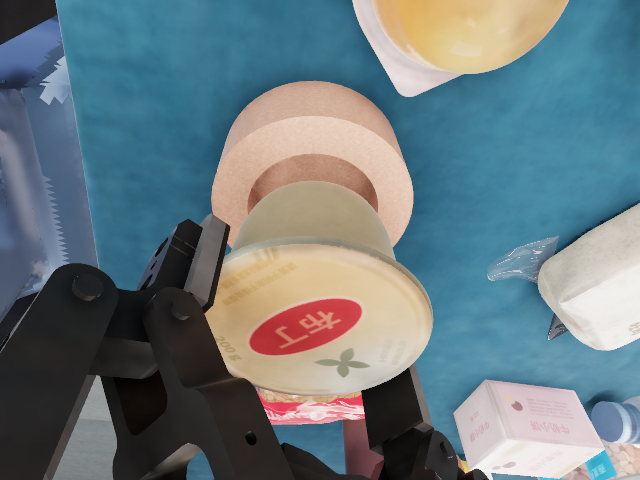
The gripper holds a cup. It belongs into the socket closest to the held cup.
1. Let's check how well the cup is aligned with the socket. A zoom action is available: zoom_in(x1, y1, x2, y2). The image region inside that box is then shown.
zoom_in(130, 70, 500, 440)
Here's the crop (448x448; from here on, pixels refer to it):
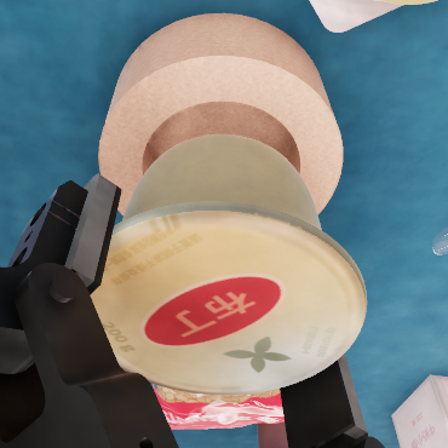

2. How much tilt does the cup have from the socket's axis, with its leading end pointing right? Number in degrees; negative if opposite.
+3

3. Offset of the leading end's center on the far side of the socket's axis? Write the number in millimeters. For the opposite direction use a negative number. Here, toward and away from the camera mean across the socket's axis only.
-12.3

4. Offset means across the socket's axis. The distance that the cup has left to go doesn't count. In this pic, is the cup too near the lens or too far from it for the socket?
Too near

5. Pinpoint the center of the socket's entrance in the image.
[221, 171]

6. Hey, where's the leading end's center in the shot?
[223, 199]

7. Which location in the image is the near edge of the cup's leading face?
[221, 131]

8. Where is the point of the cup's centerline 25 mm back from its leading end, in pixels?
[220, 252]

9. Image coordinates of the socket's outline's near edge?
[219, 101]

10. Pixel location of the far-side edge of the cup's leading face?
[224, 254]

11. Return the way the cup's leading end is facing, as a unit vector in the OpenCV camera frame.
[0.02, -0.65, 0.76]

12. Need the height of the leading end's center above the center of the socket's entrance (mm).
32.1

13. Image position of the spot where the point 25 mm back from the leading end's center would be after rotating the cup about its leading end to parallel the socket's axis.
[224, 252]

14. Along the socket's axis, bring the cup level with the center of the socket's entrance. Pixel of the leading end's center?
[221, 146]

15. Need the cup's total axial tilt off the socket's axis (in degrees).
3
